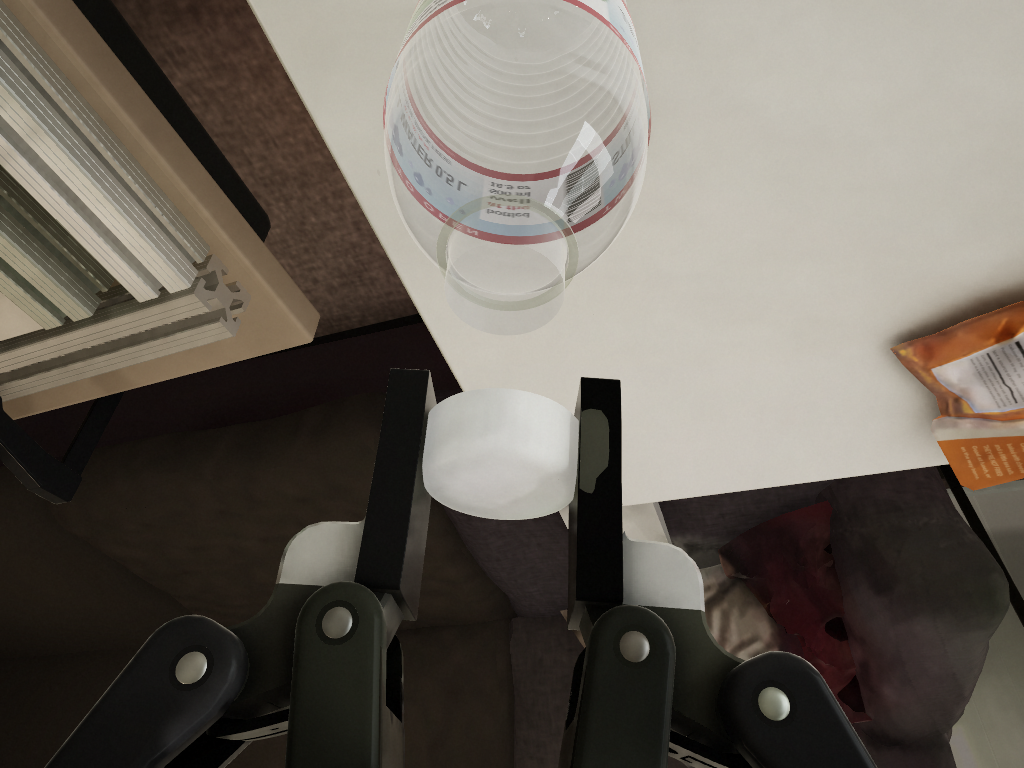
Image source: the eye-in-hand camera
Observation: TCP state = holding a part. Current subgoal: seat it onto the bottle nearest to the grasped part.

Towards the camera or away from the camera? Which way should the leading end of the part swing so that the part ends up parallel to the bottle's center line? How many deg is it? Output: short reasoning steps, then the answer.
If it were straight, the part would be seen about 52° from end-on
It's seen about 59° from end-on
Its back end leans 59 - 52 = 7° away from the camera, so its leading end points towards the camera
Answer: 7° away

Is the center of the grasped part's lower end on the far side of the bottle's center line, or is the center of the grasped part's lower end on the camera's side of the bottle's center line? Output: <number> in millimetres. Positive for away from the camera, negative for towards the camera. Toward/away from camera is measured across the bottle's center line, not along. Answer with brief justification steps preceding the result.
Leading end at (504, 431), bottle at (504, 292)
Gap along the axis ≈ 21.6 mm
Pushed straight on, it lands at (509, 346)
Its miss has a component of 53.4 px away from the camera
Scale that way ≈ 3.81 px/mm
Offset = 53.4 / 3.81 = 14.0 mm
Answer: 14.0

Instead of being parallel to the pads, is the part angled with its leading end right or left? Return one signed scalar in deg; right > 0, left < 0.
0

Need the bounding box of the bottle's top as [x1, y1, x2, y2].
[443, 242, 564, 335]

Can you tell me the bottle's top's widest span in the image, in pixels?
121

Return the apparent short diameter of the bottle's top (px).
92

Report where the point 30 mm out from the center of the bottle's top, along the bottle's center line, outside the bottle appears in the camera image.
(494, 417)

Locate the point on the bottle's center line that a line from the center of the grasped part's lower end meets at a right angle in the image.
(497, 378)

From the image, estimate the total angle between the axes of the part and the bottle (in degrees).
7
